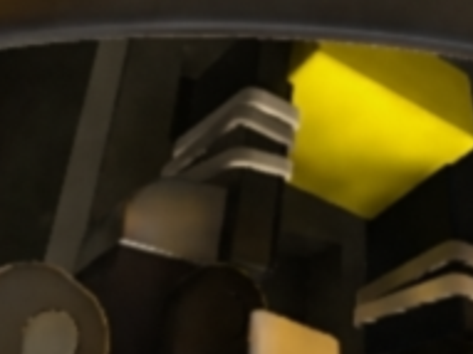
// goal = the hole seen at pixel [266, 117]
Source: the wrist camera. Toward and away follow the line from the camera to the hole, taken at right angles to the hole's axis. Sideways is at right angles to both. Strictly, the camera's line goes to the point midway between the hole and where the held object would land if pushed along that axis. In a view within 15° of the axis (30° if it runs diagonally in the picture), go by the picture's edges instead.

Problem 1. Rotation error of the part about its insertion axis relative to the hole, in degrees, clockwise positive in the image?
+7
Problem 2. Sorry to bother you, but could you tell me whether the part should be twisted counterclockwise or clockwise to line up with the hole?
Counterclockwise
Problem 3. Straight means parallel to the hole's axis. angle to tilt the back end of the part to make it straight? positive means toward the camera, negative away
+15°
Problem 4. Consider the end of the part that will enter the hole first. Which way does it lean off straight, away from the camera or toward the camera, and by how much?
Toward the camera, 15°
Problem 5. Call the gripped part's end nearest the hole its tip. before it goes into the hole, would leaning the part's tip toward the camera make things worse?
yes
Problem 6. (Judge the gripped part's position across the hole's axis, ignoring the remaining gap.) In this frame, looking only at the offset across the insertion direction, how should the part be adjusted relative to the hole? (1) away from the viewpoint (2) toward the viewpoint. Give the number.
1
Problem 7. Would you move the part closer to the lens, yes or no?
No
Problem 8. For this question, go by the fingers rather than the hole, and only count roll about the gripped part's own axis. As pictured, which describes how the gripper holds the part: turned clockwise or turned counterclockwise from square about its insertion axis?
It's held turned clockwise from square.
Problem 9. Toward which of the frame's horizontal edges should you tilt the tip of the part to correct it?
Toward the top edge
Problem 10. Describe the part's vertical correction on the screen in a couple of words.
Move it up
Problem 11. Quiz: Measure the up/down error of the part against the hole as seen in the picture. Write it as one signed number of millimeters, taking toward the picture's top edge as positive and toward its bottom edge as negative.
-8.7 mm
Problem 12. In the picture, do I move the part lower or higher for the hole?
Move it higher in the picture.
